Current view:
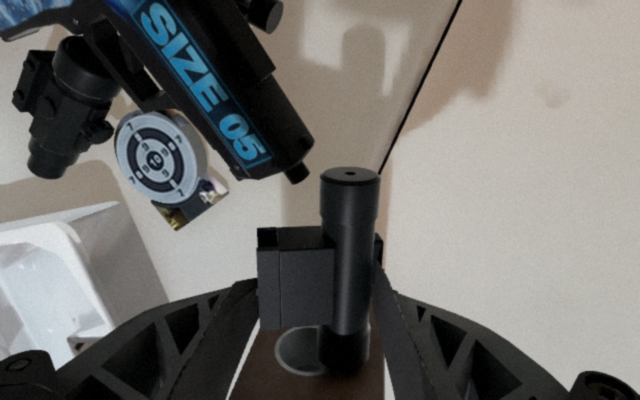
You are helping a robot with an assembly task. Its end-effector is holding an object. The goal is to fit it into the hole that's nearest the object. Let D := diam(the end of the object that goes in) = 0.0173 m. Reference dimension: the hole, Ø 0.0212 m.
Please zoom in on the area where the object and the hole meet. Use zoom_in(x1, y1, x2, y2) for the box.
zoom_in(210, 150, 460, 400)
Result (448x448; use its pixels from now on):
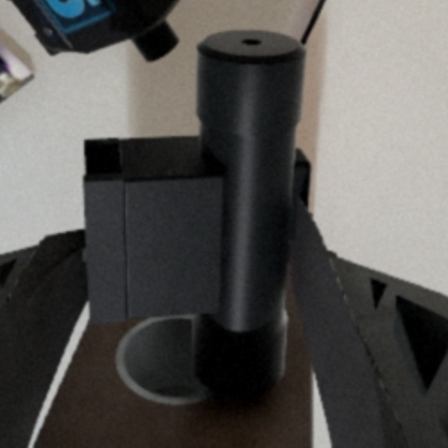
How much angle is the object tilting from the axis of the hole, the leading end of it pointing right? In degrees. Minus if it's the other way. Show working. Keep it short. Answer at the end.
Leading end at [237, 367]
50 mm back along its center line: [248, 123]
If it were straight, that would be at [249, 128]
The difference has a component of 1.4 px left
At about 6.12 px/mm, that's 1.4 / 6.12 = 0.2 mm
Its rear end leans asin(0.2 / 50) = 0° that way
So: 0
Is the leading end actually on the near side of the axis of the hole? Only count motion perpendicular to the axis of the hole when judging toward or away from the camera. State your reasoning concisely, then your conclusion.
Leading end at [237, 367], hole at [178, 355]
Gap along the axis ≈ 1.4 mm
Pushed straight in, it lands at [237, 373]
Its miss has a component of 15.8 px to the near side
Scale that way ≈ 3.84 px/mm
Offset = 15.8 / 3.84 = 4.1 mm
So: Yes
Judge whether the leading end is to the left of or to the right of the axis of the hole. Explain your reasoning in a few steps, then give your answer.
Leading end at [237, 367], hole at [178, 355]
Gap along the axis ≈ 1.4 mm
Pushed straight in, it lands at [237, 373]
Its miss has a component of 59.9 px right
Scale that way ≈ 5.18 px/mm
Offset = 59.9 / 5.18 = 11.6 mm
So: Right
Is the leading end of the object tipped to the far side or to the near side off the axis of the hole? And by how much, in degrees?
Near side, 2 degrees
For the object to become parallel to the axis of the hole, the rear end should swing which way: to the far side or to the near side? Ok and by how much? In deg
Near side, 2 degrees
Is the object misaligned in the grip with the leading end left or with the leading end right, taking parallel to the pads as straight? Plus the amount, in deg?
Right, 1 degree
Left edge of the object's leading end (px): [191, 365]
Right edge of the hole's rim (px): [232, 357]
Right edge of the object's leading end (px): [283, 369]
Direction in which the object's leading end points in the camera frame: [-0.01, 0.94, 0.34]
